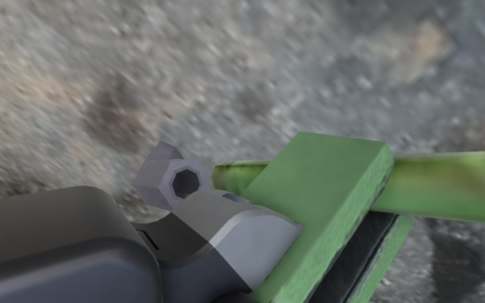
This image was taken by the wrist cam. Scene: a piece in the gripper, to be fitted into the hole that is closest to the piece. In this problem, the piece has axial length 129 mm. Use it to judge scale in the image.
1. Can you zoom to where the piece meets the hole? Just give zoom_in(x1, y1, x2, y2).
zoom_in(120, 80, 260, 220)
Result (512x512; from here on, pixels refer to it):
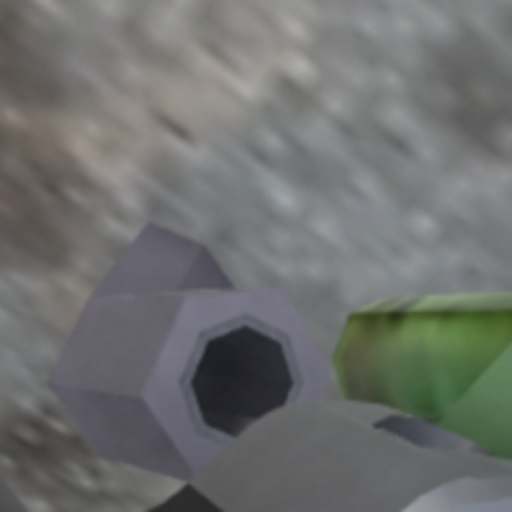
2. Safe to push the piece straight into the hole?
No. Tilt the piece's tail end 4° closer to the camera, pivoting on its leading end. Move the piece 3.8 mm down in the image and 3.9 mm farther from the camera. Then push it straight in.
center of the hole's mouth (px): (243, 382)
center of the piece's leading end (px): (373, 359)
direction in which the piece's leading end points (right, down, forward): [-0.69, 0.05, 0.72]
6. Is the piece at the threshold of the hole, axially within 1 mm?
no
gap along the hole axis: 35.0 mm
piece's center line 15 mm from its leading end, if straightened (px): (467, 364)
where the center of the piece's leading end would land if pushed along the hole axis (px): (220, 351)
